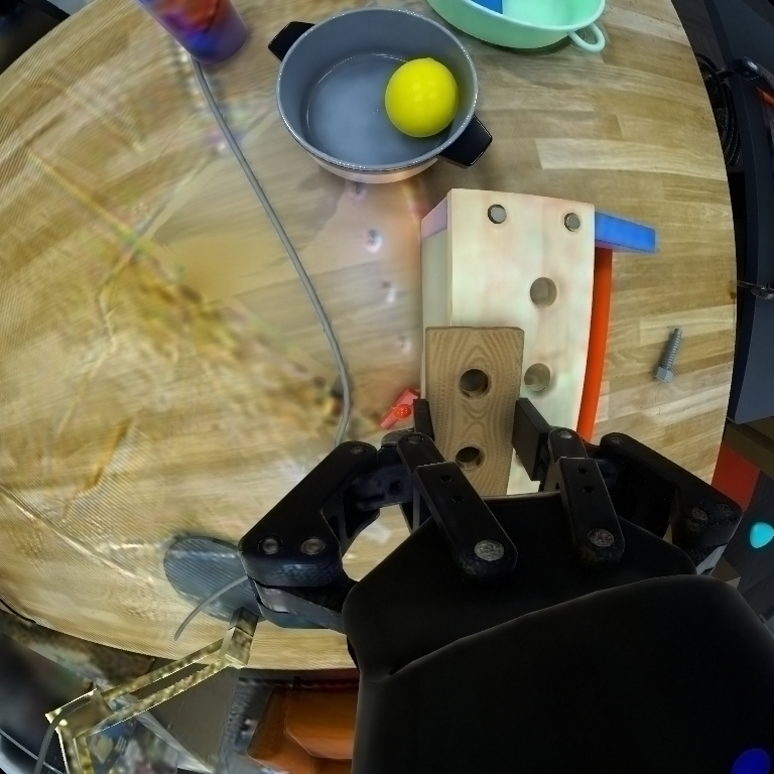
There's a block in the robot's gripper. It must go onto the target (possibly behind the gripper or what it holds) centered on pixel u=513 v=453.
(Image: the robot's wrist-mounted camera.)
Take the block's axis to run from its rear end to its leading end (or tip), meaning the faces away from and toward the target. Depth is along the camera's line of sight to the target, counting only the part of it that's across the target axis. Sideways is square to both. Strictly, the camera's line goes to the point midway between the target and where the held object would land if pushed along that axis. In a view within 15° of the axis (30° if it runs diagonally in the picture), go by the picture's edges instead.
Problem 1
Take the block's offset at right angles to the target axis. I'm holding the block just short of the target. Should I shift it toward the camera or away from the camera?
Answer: I should shift it away from the camera.
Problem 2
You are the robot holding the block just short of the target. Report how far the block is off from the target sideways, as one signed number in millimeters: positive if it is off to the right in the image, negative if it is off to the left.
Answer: -10 mm
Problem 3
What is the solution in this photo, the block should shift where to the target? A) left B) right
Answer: B
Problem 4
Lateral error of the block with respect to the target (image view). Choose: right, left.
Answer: Left
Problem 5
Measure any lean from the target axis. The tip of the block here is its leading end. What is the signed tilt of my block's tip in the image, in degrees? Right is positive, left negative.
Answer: 4°
